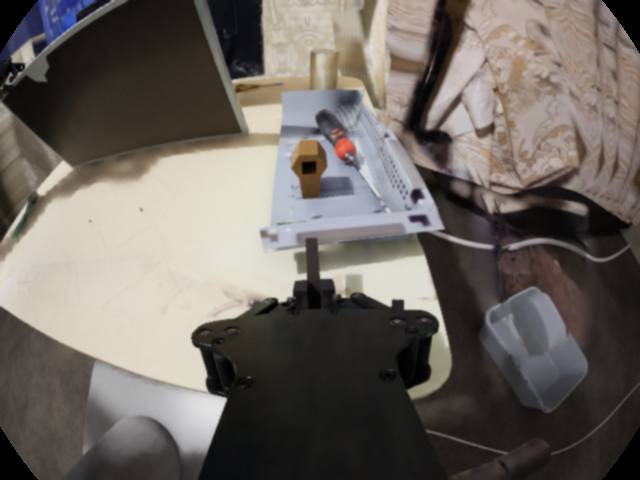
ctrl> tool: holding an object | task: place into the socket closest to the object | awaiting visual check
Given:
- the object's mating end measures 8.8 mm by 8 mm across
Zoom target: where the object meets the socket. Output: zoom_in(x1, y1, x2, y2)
zoom_in(220, 160, 380, 320)
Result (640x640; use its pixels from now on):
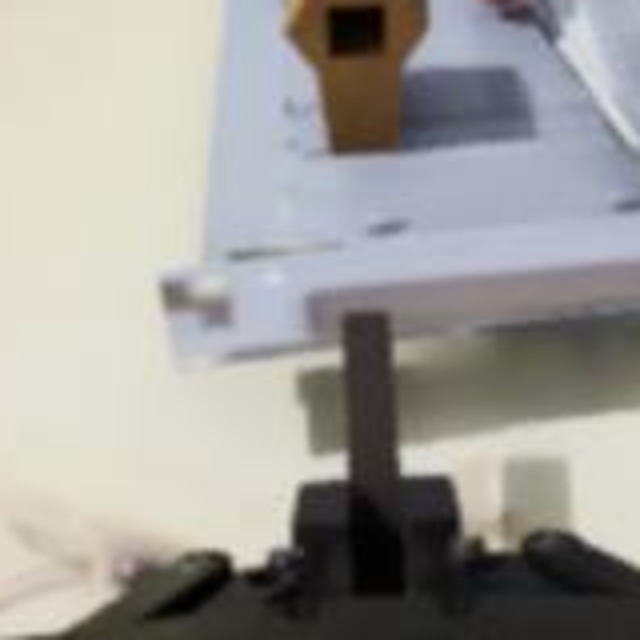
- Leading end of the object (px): (366, 324)
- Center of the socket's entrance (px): (356, 32)
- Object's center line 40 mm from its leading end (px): (375, 558)
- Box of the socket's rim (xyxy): [324, 5, 386, 58]
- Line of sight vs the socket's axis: 35°
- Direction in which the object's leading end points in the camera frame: [-0.05, -0.87, 0.50]
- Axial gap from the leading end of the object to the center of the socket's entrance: 86 mm
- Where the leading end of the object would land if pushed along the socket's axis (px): (364, 25)

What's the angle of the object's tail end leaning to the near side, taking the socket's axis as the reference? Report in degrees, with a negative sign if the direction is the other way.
-9

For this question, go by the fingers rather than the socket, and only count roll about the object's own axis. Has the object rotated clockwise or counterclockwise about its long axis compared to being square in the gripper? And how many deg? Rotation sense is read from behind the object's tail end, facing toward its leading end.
Unclear from this view: probably between 17° clockwise and 13° counterclockwise. I'd look again from closer, or from another side.

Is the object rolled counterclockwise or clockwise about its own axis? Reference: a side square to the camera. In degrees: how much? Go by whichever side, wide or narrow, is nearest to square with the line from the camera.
Unclear from this view: probably between 6° clockwise and 24° counterclockwise. I'd look again from closer, or from another side.

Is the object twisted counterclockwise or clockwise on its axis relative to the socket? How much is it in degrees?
Can't tell exactly from this view: somewhere between 9° clockwise and 21° counterclockwise. I'd look again from closer, or from another side.

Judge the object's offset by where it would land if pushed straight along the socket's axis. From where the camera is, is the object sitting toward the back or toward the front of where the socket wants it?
front

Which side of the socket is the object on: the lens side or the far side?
the lens side
